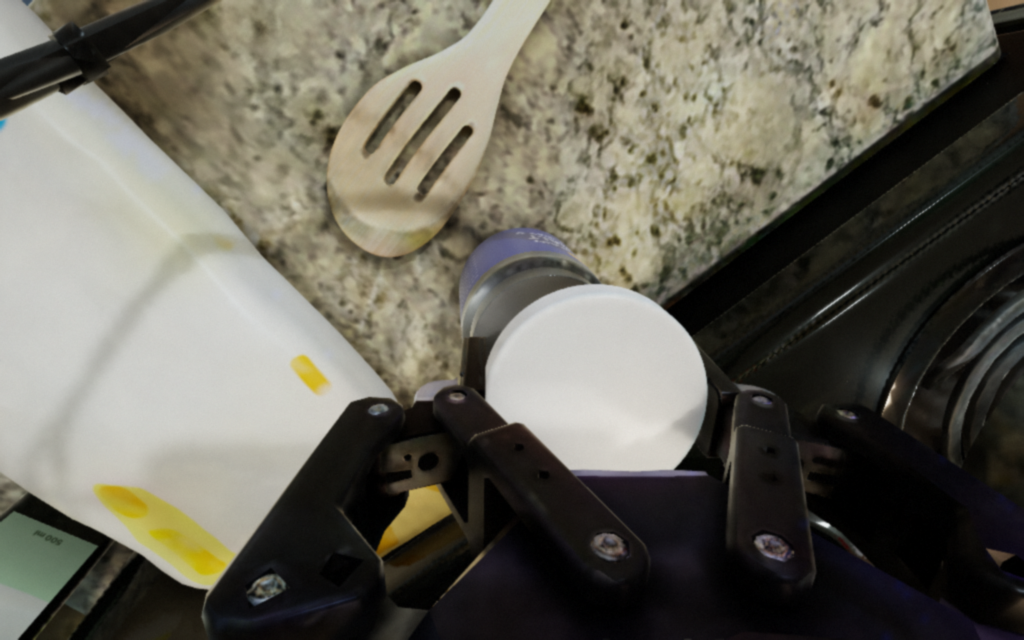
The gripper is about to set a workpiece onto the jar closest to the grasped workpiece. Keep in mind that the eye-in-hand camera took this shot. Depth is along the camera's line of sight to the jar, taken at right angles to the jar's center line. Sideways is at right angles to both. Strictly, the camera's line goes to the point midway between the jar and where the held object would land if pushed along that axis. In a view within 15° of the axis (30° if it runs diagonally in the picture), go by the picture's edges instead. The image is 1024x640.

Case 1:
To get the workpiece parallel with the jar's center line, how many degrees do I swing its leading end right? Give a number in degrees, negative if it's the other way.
-1

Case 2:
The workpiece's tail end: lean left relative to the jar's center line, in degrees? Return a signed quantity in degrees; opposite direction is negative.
1

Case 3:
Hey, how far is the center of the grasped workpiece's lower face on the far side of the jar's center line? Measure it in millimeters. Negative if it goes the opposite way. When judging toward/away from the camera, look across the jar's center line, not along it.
-0.1

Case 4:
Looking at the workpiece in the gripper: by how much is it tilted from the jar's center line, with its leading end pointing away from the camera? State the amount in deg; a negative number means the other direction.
7

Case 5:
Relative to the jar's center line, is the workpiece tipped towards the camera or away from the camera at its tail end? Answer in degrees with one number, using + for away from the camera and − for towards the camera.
-7

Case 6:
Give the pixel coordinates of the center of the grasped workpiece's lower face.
(589, 390)

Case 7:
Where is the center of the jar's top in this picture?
(548, 350)

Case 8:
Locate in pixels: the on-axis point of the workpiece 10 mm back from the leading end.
(597, 404)

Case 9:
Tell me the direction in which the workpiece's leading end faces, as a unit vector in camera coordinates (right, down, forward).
[-0.06, -0.26, 0.96]

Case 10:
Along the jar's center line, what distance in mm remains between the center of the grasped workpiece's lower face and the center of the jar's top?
36.8 mm

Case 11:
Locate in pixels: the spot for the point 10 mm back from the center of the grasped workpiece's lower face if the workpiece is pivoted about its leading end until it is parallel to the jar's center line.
(599, 407)

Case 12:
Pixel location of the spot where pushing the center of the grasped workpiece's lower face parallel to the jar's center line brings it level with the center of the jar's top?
(562, 342)
